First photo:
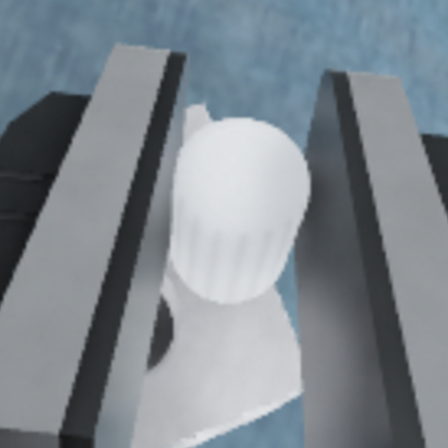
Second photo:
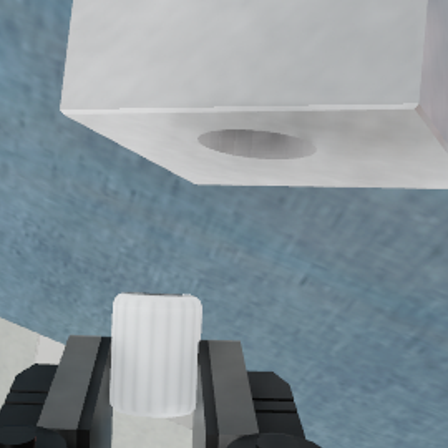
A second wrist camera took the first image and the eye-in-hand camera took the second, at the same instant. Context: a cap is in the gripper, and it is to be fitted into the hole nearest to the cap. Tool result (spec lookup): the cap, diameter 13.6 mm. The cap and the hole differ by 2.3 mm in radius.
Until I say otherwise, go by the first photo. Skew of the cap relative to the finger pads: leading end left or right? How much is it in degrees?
0°
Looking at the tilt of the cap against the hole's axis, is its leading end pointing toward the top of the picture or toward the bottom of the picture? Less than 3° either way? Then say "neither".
down
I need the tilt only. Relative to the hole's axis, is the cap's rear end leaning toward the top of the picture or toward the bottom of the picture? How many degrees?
up, 6°
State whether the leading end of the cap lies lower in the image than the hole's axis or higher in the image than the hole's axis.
higher
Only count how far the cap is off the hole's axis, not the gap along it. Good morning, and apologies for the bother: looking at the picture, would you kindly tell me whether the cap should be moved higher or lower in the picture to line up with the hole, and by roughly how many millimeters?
Lower, by 2.3 mm
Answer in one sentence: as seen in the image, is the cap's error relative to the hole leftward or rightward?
Its error is rightward.
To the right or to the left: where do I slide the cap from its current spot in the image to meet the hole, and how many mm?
To the left, 12.9 mm
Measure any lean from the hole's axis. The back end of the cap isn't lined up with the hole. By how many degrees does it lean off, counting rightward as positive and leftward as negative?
-3°
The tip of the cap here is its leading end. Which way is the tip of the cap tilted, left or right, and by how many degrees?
Right, 3 degrees
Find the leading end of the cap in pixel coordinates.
(227,249)
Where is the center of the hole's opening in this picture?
(115,314)
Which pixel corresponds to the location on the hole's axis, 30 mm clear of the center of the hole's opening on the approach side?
(114,246)
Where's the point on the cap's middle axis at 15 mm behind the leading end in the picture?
(240,185)
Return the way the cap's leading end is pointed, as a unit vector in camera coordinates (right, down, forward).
[-0.11, 0.65, 0.75]
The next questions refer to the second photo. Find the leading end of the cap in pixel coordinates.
(158,294)
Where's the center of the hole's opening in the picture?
(256,145)
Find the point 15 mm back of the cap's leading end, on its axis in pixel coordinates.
(154,390)
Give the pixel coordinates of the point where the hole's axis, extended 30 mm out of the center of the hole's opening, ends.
(237,338)
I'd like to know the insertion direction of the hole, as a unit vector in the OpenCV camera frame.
[0.11, -0.99, 0.10]
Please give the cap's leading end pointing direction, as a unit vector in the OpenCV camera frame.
[0.04, -1.00, -0.01]
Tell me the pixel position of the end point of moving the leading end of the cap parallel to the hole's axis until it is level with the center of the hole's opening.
(174,141)
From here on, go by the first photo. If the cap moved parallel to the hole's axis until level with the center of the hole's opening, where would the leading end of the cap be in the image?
(204,302)
